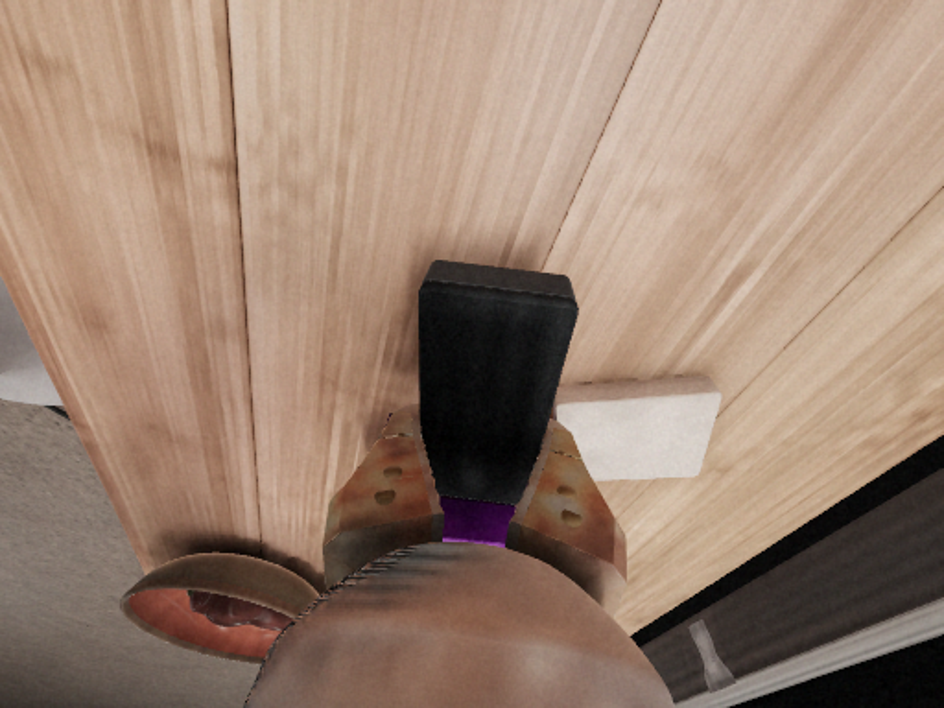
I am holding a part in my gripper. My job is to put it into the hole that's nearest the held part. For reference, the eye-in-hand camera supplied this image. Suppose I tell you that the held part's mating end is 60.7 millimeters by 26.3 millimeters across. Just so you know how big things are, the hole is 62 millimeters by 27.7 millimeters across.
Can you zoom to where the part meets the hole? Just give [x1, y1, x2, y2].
[310, 270, 730, 690]
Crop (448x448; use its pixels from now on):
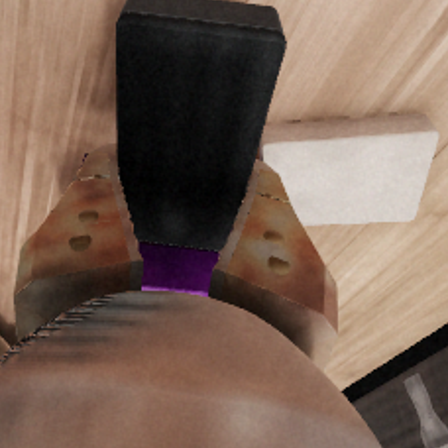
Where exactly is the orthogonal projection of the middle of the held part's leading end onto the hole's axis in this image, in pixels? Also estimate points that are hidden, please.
[172, 220]
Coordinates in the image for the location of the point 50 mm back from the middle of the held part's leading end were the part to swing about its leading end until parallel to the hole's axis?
[186, 162]
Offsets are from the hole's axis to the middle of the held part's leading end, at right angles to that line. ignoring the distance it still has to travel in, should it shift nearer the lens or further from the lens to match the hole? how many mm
further from the lens, 3.0 mm
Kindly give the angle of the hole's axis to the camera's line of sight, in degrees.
36°
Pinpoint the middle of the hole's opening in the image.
[171, 225]
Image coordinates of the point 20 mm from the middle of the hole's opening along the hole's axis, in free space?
[175, 203]
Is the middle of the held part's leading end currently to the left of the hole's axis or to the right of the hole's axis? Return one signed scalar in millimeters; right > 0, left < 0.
2.5
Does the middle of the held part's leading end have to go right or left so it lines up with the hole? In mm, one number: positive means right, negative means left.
-2.5
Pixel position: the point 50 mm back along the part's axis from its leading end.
[184, 164]
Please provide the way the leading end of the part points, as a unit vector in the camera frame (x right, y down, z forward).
[-0.08, 0.80, 0.60]
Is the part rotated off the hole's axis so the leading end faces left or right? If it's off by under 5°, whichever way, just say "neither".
neither
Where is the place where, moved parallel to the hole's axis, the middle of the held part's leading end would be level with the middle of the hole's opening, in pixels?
[175, 230]
